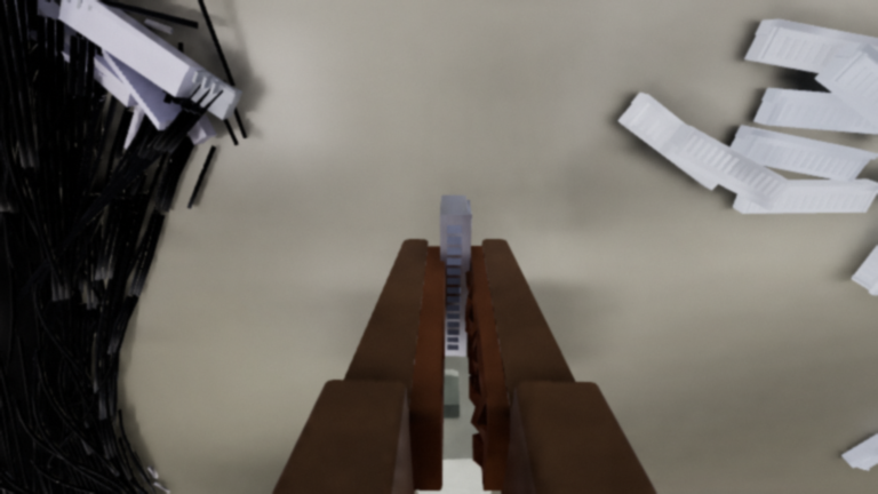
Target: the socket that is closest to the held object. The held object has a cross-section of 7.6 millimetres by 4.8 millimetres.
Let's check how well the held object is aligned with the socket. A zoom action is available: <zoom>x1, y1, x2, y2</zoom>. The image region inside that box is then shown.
<zoom>360, 200, 620, 460</zoom>
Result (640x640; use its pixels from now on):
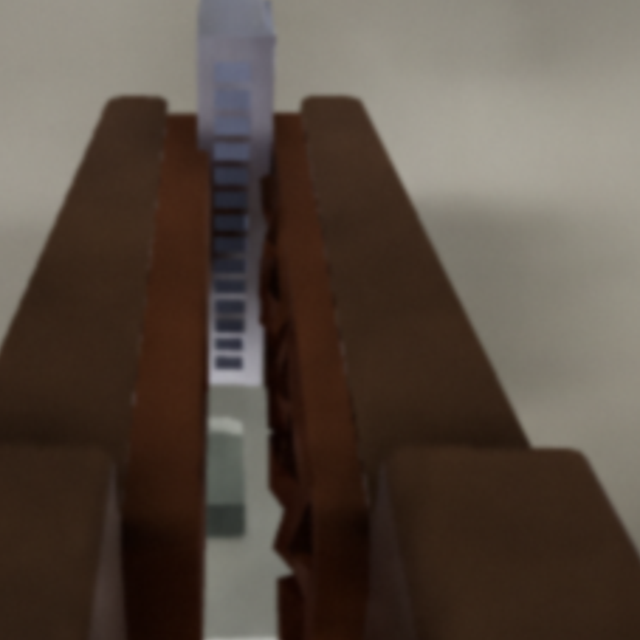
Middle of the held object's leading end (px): [231, 349]
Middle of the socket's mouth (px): [197, 475]
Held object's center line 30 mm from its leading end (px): [235, 23]
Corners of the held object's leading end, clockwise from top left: [203, 314], [259, 315], [262, 386], [200, 385]
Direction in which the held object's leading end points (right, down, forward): [0.01, 0.83, 0.55]
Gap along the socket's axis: 17.4 mm
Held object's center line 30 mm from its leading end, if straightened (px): [173, 68]
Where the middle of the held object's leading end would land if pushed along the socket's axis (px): [252, 452]
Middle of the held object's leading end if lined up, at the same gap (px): [167, 375]

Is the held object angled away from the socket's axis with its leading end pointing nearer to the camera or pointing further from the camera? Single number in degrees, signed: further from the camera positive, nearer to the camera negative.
-7.1

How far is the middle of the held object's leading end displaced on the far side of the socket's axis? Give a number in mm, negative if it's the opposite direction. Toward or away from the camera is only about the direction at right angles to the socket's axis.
0.8

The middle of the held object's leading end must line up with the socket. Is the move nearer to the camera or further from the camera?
Nearer

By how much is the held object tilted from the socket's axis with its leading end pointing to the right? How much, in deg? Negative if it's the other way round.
-9.0

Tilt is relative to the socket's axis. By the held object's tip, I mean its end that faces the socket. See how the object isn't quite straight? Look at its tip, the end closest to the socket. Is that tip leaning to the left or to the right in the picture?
Left

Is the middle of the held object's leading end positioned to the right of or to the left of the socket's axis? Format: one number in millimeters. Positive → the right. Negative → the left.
5.5
